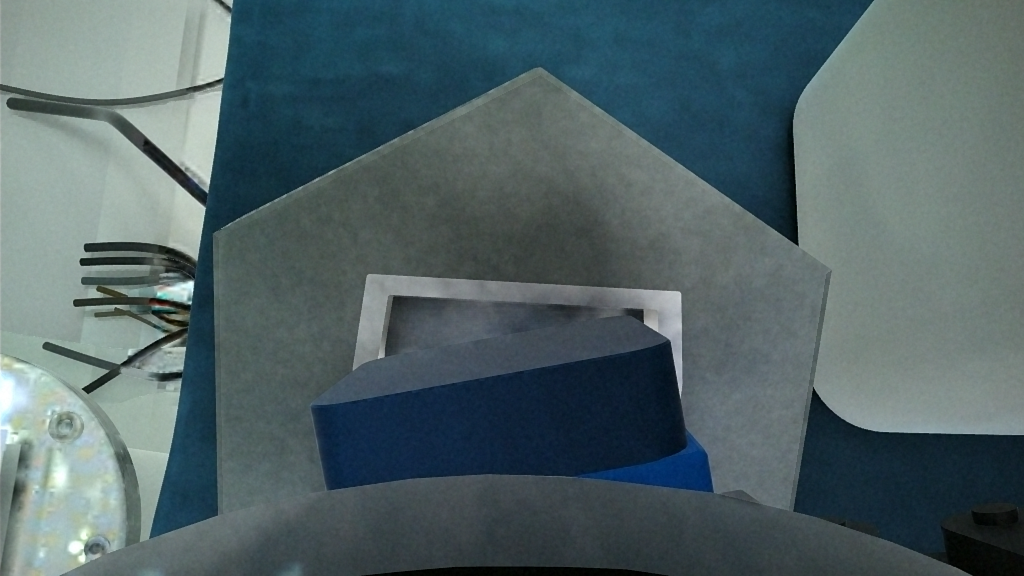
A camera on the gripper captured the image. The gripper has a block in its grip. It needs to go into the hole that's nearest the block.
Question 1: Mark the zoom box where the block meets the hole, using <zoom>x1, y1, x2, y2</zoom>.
<zoom>190, 26, 740, 576</zoom>
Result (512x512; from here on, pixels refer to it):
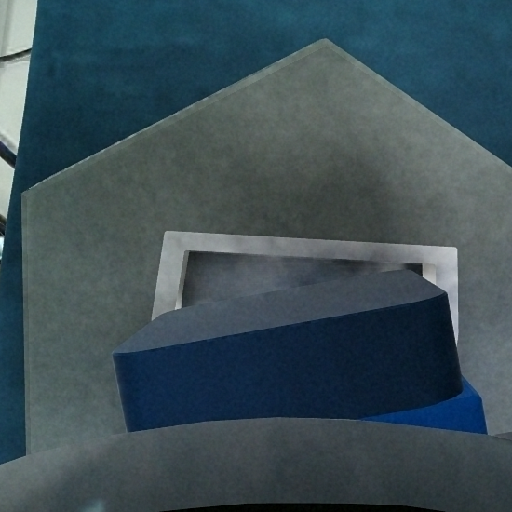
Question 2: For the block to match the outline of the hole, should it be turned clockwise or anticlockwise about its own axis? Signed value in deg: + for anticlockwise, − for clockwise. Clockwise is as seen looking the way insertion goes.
-14
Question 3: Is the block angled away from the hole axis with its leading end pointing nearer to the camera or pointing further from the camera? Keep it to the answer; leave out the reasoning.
Further
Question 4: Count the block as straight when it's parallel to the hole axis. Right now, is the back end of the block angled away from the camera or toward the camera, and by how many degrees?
Toward the camera, 11 degrees
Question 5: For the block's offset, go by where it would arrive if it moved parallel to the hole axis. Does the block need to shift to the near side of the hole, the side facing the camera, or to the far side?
near
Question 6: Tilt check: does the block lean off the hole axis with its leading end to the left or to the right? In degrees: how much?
1 degree right
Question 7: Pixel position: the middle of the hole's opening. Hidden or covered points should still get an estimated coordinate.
(303, 366)
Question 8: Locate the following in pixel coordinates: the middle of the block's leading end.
(306, 400)
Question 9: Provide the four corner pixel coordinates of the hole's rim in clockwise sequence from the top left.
(174, 249), (445, 264), (421, 474), (168, 463)
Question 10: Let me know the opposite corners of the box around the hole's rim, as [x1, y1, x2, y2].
[168, 249, 445, 474]
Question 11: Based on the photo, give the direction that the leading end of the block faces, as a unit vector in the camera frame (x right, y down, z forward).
[0.01, -0.05, 1.00]
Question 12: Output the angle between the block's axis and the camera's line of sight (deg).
14
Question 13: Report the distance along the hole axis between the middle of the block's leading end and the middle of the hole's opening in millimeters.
10.3 mm
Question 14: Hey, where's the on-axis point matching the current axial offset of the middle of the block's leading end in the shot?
(304, 383)
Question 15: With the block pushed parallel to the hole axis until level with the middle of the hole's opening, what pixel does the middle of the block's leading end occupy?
(304, 383)
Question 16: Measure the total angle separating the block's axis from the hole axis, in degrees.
12
